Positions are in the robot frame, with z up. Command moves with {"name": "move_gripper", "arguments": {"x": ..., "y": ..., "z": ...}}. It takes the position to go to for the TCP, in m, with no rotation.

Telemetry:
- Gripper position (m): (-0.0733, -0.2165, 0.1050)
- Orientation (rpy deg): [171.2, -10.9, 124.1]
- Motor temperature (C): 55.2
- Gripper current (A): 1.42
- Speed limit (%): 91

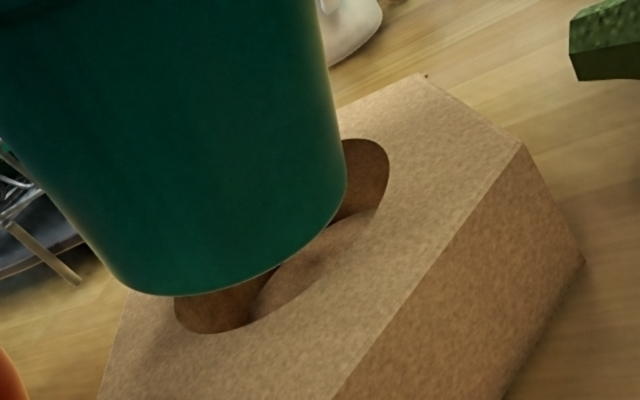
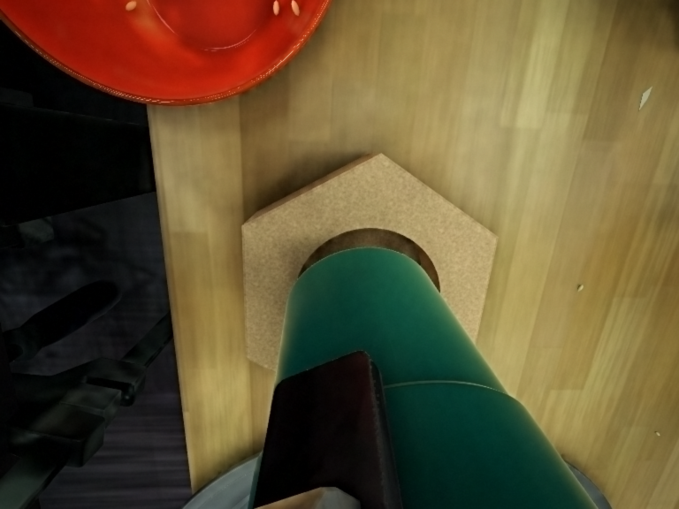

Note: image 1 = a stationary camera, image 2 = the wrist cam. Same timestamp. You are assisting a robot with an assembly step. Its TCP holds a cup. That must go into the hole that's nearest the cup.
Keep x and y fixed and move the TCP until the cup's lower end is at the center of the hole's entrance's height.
{"name": "move_gripper", "arguments": {"x": -0.0733, "y": -0.2165, "z": 0.0945}}
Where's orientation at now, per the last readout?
[171.2, -10.9, 124.1]
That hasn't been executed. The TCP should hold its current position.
{"name": "move_gripper", "arguments": {"x": -0.0733, "y": -0.2165, "z": 0.1050}}
